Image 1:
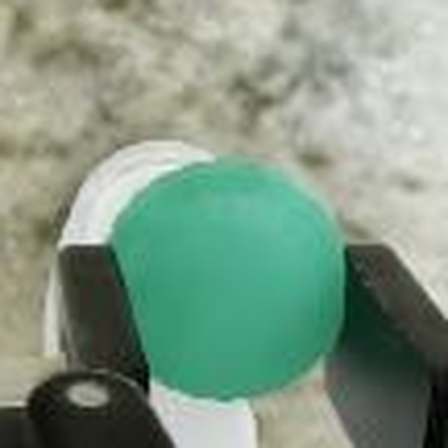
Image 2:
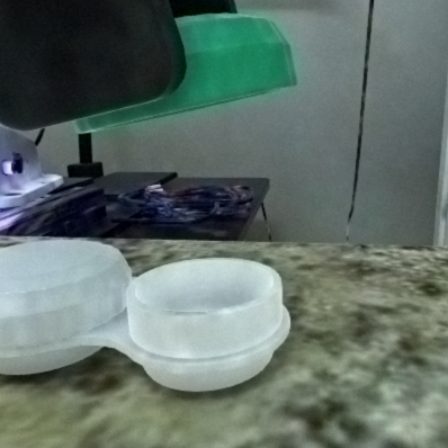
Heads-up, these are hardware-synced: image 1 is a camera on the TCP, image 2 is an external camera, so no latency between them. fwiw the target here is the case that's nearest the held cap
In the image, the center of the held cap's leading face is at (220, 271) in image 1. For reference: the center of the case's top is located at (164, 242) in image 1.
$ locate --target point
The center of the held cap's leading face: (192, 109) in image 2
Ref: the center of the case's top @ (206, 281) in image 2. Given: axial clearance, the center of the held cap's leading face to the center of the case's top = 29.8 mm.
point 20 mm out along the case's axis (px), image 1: (168, 267)
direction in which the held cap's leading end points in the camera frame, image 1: [0.07, -0.31, 0.95]
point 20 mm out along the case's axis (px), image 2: (200, 169)
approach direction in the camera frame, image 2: [-0.01, 0.97, 0.26]
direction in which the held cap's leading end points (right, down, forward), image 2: [0.21, 0.94, 0.29]
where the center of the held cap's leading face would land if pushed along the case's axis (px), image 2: (203, 296)
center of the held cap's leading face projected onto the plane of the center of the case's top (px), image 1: (206, 233)

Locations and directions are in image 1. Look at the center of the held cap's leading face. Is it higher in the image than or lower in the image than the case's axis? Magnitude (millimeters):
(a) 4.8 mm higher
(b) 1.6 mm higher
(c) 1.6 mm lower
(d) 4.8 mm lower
b

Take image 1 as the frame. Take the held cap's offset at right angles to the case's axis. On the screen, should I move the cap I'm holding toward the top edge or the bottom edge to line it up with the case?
bottom

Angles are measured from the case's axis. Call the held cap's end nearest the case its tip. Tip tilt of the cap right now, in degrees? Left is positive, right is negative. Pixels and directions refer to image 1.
+3°

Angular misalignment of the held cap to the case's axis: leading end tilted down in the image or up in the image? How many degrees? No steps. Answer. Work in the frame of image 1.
up, 12°

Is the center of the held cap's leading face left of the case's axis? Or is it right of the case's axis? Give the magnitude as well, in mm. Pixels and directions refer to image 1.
right, 6.4 mm

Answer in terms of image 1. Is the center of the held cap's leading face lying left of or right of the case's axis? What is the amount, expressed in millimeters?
right, 6.4 mm

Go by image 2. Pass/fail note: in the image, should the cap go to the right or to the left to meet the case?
To the right
